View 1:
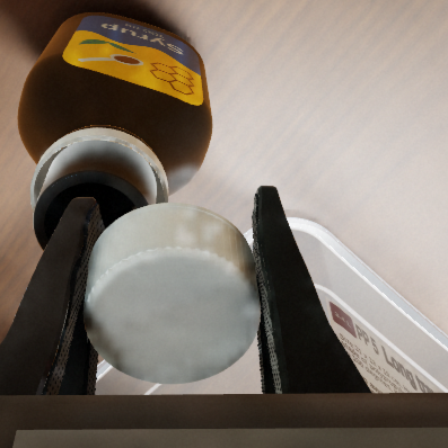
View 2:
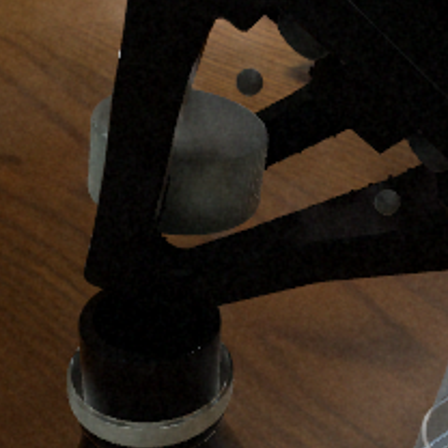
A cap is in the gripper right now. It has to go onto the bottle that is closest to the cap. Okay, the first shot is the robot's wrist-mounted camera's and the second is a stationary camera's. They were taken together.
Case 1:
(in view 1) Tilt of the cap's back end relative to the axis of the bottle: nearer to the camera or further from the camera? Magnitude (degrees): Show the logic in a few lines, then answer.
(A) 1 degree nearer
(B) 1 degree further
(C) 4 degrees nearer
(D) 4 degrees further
Leading end at [171, 273]
10 mm back along its center line: [172, 307]
If it were straight, that would be at [171, 304]
The difference has a component of 3.4 px further from the camera
At about 4.85 px/mm, that's 3.4 / 4.85 = 0.7 mm
Its back end leans asin(0.7 / 10) = 4° that way, so its leading end points nearer to the camera
Final answer: D
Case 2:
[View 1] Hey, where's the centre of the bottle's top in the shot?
[93, 226]
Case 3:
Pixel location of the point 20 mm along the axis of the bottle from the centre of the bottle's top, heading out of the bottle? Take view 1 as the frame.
[81, 280]
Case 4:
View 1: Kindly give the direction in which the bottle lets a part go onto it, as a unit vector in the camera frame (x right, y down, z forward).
[0.00, -0.42, 0.91]
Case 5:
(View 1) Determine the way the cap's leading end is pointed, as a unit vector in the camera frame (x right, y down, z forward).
[-0.02, -0.49, 0.87]
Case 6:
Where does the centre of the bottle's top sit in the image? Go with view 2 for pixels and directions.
[150, 315]
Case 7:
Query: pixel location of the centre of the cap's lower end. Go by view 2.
[176, 189]
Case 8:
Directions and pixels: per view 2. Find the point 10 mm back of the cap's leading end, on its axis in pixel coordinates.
[180, 139]
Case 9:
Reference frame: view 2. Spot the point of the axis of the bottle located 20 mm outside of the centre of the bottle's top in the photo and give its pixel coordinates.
[148, 220]
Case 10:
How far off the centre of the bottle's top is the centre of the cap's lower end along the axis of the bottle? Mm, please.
16.8 mm
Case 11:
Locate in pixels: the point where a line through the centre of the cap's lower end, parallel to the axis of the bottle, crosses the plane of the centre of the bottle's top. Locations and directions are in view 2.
[176, 264]
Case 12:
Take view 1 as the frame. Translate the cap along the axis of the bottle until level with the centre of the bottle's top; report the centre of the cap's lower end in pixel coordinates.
[172, 228]
